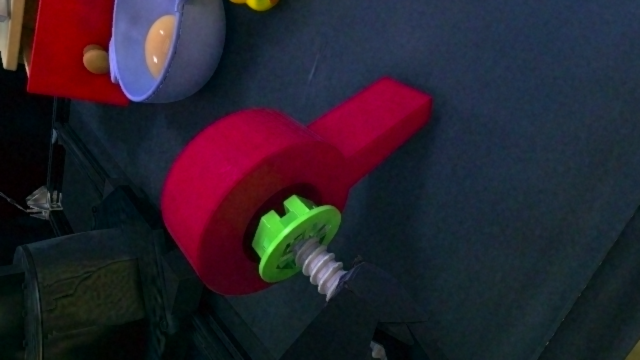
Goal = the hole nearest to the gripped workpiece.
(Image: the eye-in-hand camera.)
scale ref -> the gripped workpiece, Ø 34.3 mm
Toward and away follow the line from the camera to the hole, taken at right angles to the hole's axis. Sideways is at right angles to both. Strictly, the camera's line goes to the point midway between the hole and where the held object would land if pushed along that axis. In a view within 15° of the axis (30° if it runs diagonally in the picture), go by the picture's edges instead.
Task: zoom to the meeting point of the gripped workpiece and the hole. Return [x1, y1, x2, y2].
[170, 100, 370, 300]
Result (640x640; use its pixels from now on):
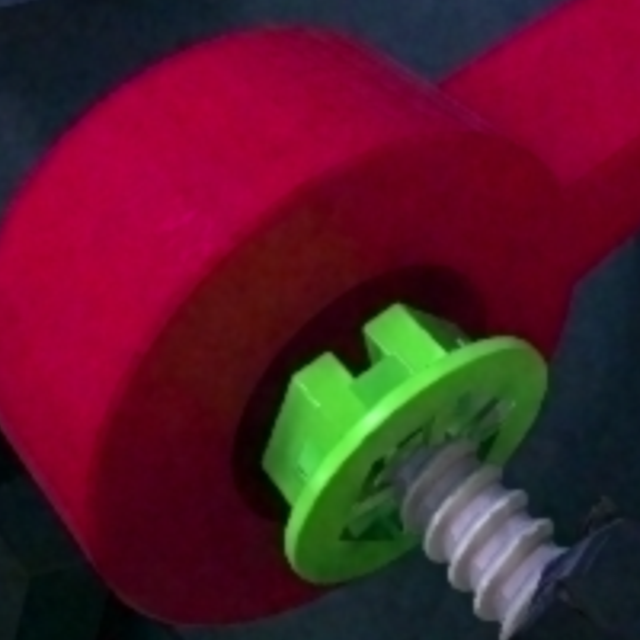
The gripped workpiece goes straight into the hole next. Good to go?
Not yet. Tilt the gripped workpiece's tail end 4° toward the top of the picture and 8° to the near side, pivoting on its leading end. Move the gripped workpiece 7.6 mm to the far side. Then guide it straight in.
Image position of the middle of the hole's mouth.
(369, 398)
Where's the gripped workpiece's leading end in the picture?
(359, 389)
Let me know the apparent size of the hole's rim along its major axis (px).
318
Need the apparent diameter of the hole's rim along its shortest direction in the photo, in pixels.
176
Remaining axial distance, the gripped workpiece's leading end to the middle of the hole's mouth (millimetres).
3.2 mm
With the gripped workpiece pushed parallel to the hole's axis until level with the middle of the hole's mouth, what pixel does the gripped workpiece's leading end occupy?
(342, 373)
